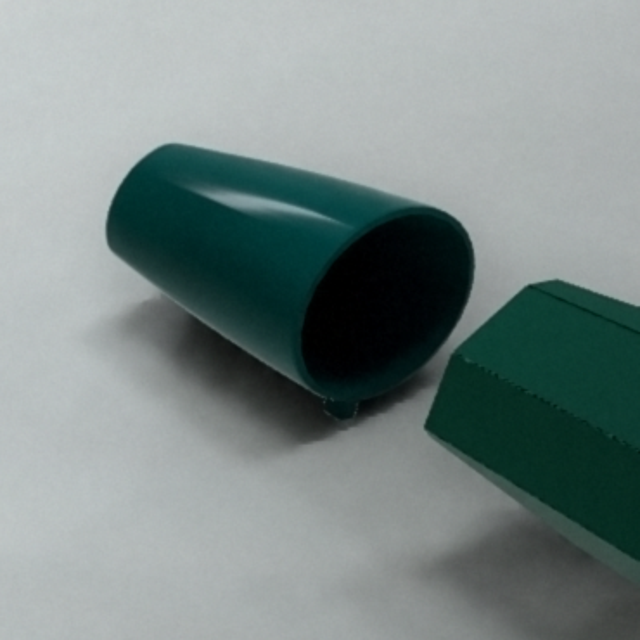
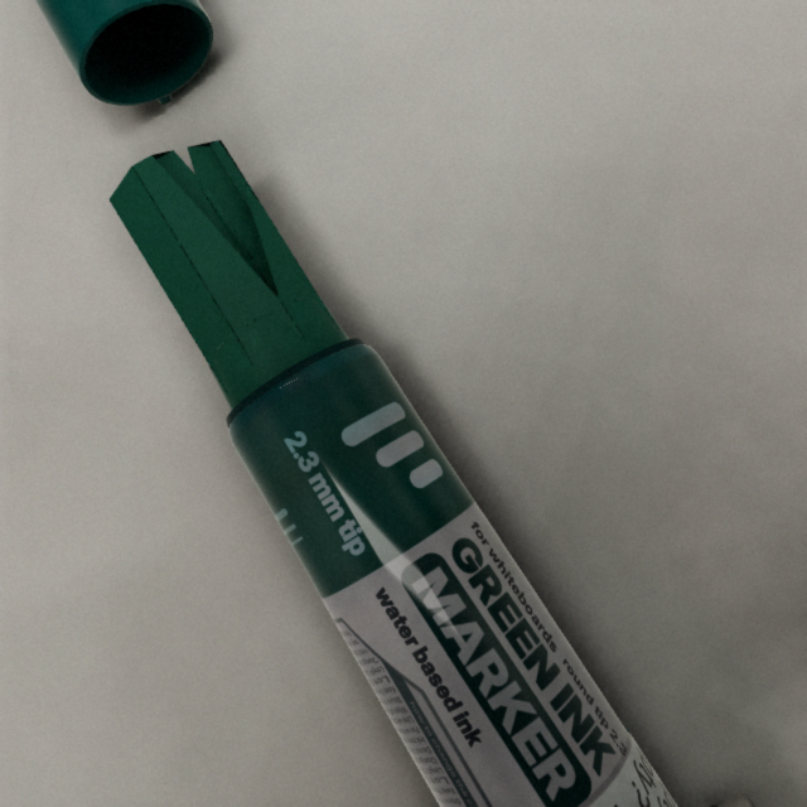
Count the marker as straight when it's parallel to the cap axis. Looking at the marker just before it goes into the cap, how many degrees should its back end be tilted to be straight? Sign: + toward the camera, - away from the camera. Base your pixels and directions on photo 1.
+3°
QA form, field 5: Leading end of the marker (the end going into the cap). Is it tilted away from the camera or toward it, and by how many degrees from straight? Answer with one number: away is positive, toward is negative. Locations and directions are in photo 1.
-3°
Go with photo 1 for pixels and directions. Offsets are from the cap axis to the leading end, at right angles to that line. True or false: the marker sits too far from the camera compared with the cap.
False
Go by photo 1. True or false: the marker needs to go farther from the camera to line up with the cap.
True
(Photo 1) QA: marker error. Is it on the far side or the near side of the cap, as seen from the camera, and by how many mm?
Near side, 6 mm
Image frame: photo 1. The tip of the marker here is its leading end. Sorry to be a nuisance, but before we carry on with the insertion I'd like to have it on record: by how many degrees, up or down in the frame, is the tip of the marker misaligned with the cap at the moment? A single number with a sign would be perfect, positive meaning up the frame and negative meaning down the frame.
+2°
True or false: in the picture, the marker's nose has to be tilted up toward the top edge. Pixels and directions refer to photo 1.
False
